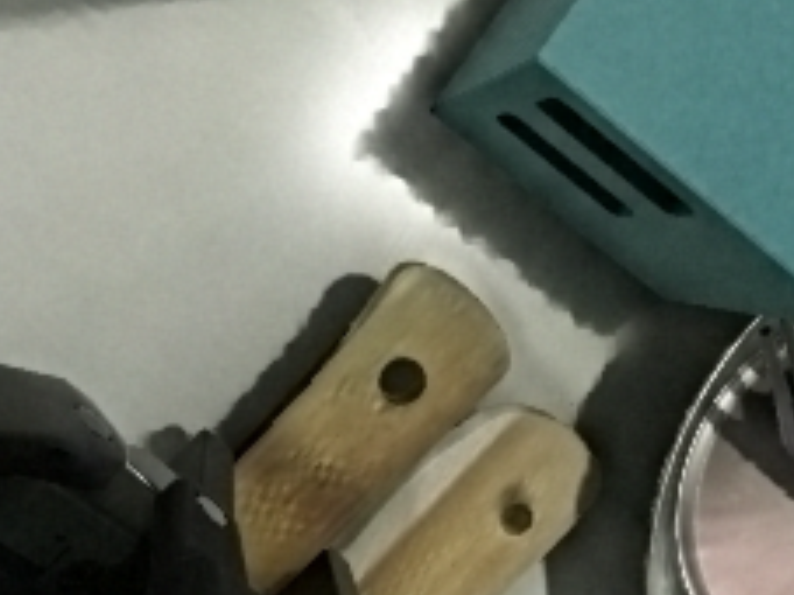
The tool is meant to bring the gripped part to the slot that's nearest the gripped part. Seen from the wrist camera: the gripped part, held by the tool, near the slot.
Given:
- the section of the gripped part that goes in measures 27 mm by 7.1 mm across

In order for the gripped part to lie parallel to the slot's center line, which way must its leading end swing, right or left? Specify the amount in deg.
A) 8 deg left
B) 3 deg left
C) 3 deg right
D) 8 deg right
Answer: A
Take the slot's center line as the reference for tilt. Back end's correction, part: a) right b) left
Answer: a
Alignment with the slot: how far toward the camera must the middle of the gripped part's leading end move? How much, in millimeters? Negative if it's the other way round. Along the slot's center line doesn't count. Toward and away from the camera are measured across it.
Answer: 3
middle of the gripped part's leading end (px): [474, 295]
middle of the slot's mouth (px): [565, 166]
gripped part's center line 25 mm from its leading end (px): [373, 399]
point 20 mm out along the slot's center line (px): [494, 264]
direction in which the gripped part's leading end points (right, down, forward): [0.69, -0.72, -0.08]
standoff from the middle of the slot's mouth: 26 mm
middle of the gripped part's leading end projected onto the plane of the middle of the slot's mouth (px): [564, 171]
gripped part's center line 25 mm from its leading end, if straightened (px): [389, 412]
